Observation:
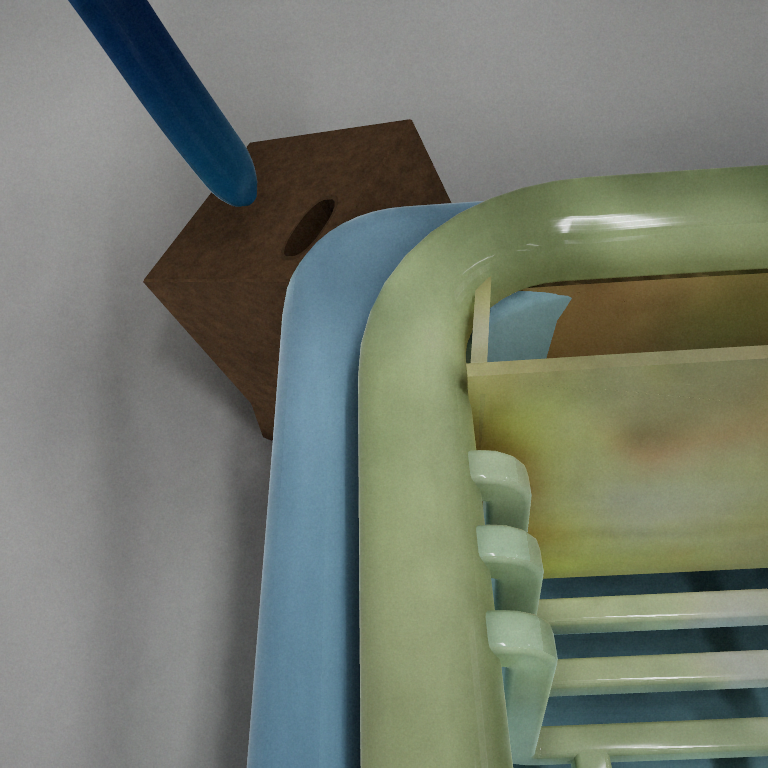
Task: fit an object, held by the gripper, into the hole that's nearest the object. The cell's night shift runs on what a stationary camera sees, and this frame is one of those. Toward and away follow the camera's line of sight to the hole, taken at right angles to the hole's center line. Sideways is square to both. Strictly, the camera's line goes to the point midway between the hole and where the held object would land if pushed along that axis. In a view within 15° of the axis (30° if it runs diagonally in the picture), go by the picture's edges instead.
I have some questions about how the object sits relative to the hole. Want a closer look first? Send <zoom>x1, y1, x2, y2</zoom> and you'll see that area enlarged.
<zoom>70, 0, 470, 400</zoom>
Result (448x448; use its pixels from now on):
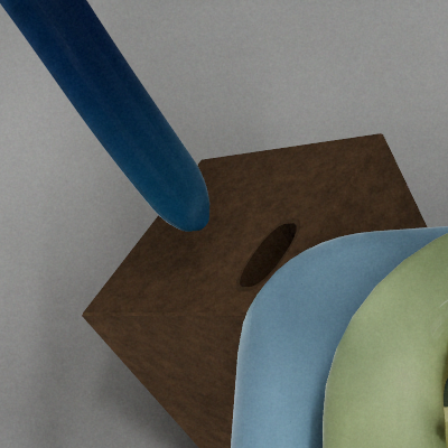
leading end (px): (202, 224)
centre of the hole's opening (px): (268, 254)
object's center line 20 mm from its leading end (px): (130, 122)
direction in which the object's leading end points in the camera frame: [0.43, 0.61, 0.66]
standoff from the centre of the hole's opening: 11.1 mm
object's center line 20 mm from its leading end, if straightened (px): (131, 121)
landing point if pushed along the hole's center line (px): (236, 274)
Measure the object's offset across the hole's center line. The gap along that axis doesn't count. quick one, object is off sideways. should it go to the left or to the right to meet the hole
to the right
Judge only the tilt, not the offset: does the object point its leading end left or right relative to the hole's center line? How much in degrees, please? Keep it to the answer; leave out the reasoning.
0°
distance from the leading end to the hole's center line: 6.5 mm
